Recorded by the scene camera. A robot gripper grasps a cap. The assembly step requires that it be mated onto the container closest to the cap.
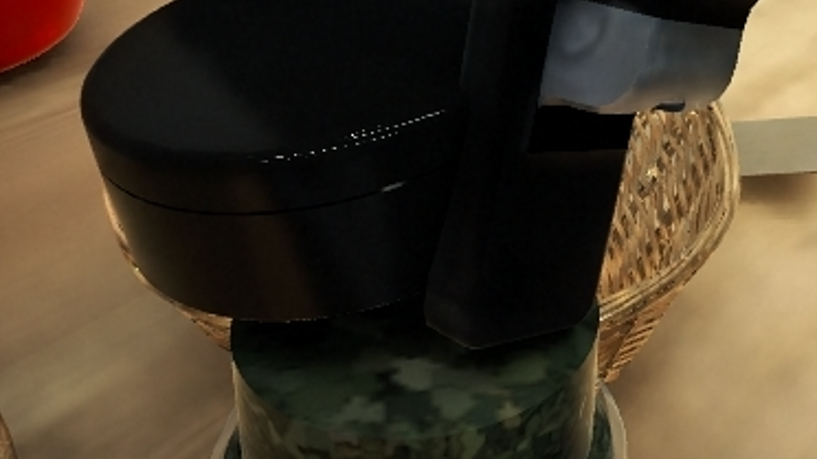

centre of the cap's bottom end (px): x=353, y=180
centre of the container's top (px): x=420, y=311
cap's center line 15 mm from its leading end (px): x=325, y=71
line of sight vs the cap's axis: 58°
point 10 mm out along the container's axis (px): x=419, y=238
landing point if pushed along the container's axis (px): x=357, y=255

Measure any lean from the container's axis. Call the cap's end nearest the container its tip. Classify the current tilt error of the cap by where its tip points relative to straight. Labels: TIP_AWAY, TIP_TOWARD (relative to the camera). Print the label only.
TIP_AWAY

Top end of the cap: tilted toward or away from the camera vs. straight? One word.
toward

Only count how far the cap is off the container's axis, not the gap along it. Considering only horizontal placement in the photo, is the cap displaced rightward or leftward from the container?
It's displaced leftward.

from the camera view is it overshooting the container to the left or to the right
to the left

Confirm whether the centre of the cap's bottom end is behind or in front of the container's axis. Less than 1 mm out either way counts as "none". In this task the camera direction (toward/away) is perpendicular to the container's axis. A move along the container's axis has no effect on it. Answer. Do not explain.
behind

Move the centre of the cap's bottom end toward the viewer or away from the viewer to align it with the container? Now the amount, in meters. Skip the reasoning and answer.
toward, 0.012 m

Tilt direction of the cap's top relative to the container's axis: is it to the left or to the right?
left

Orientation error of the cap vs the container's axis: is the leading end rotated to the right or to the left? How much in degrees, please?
right, 9°
